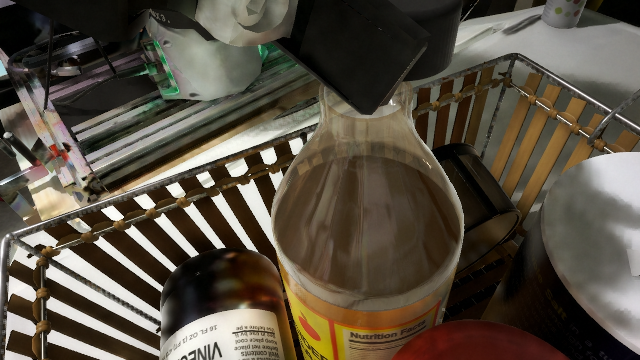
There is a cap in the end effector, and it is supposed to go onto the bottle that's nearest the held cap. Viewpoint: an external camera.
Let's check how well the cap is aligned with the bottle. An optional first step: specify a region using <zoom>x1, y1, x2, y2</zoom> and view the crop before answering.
<zoom>260, 0, 550, 290</zoom>
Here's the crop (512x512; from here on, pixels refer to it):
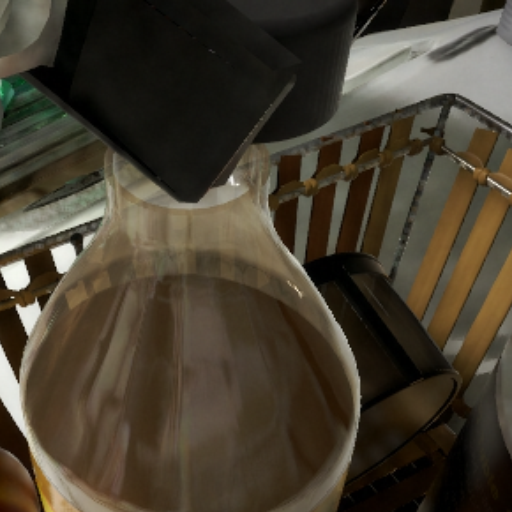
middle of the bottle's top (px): (187, 160)
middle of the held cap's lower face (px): (227, 88)
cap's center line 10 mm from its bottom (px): (236, 13)
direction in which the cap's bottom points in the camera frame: [0.00, 0.73, 0.68]
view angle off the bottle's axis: 54 degrees

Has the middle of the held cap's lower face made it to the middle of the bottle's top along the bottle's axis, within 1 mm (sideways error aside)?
no
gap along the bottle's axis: 14.9 mm
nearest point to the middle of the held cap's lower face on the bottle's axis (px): (189, 71)
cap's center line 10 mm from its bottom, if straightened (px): (231, 16)
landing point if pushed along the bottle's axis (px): (221, 178)

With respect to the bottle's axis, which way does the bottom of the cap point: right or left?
left

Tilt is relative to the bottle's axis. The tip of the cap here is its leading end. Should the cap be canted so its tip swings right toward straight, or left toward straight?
Right

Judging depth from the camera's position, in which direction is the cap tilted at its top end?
Away from the camera's position

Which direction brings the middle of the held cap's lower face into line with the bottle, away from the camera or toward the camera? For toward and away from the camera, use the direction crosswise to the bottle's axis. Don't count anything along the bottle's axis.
away

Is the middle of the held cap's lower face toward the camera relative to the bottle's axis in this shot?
yes
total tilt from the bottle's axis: 6 degrees
